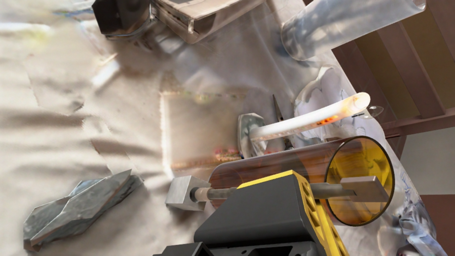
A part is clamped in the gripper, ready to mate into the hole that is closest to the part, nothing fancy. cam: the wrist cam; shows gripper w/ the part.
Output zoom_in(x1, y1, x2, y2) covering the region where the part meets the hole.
zoom_in(150, 140, 250, 240)
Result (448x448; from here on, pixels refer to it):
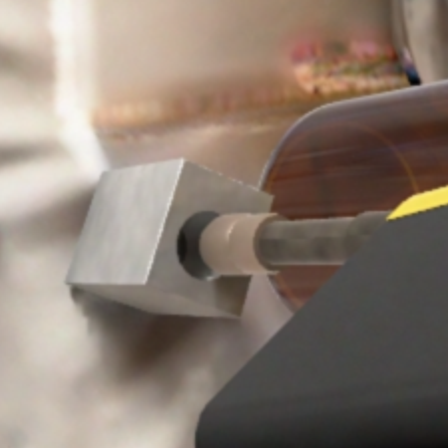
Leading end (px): (216, 245)
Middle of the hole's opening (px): (206, 245)
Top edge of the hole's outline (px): (206, 210)
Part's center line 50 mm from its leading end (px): (344, 241)
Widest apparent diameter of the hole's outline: 70 px
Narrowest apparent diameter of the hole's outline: 59 px
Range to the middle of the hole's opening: 27.2 cm
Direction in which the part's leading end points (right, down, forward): [-0.58, 0.22, 0.78]
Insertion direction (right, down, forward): [-0.58, 0.22, 0.78]
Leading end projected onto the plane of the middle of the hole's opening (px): (214, 245)
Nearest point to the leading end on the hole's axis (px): (208, 245)
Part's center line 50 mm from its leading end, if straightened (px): (344, 239)

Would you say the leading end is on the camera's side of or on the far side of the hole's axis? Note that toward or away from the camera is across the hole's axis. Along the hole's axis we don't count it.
Far side

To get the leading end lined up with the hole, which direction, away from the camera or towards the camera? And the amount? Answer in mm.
Towards, 1.9 mm
